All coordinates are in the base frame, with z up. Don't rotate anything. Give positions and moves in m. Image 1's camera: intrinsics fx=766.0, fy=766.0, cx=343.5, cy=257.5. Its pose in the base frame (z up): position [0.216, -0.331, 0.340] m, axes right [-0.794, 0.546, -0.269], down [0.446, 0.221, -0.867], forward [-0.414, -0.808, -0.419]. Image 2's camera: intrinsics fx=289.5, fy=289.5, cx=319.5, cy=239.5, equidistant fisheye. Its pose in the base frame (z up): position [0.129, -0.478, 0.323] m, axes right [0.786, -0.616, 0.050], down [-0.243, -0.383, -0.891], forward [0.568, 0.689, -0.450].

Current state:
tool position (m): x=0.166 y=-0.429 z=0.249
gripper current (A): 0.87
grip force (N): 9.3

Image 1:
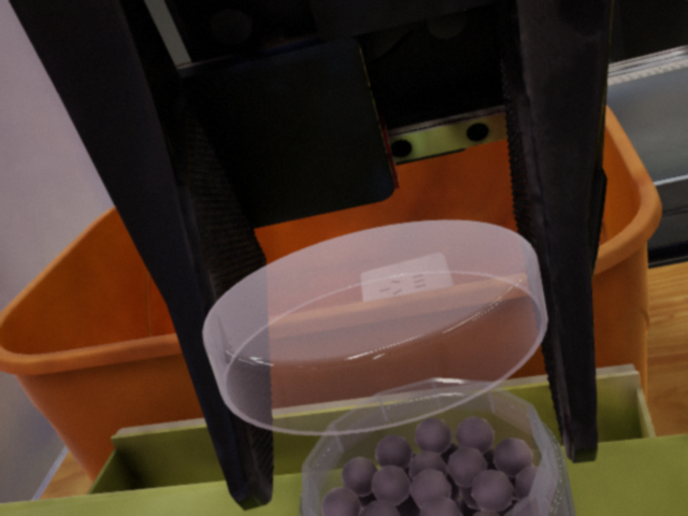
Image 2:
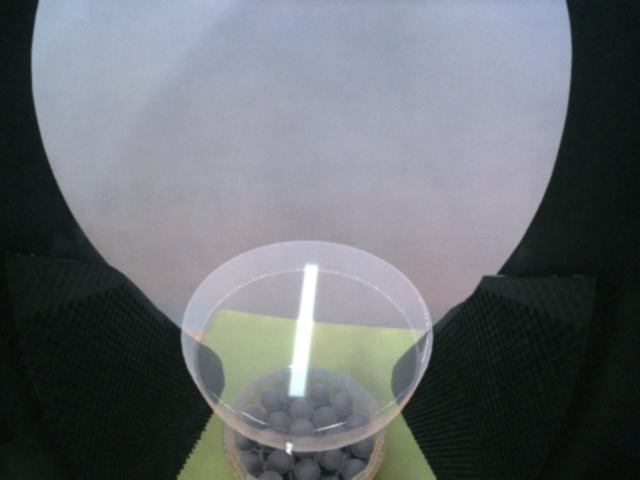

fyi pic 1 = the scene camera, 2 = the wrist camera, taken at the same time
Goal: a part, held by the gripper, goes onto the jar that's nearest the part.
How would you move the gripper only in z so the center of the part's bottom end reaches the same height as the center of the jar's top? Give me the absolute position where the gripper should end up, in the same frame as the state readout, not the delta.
x=0.166 y=-0.429 z=0.215
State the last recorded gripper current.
0.87 A
